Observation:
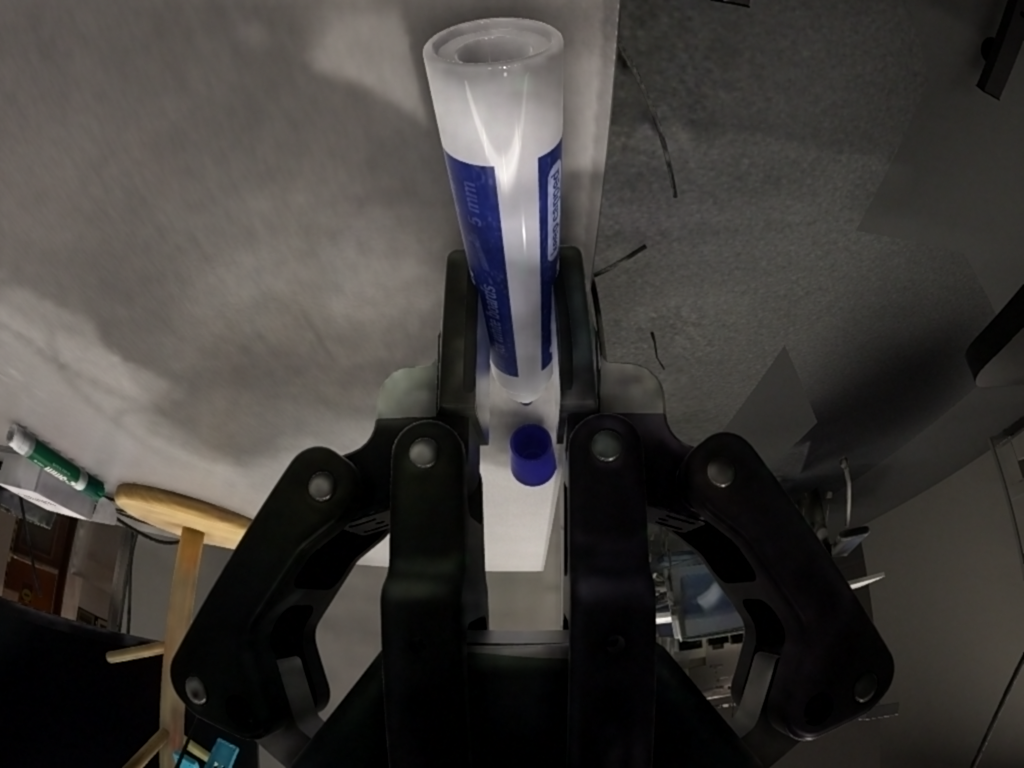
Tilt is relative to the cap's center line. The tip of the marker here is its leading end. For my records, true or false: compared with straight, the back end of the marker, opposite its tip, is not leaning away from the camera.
True
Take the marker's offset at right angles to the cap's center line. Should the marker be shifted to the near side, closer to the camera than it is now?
Yes
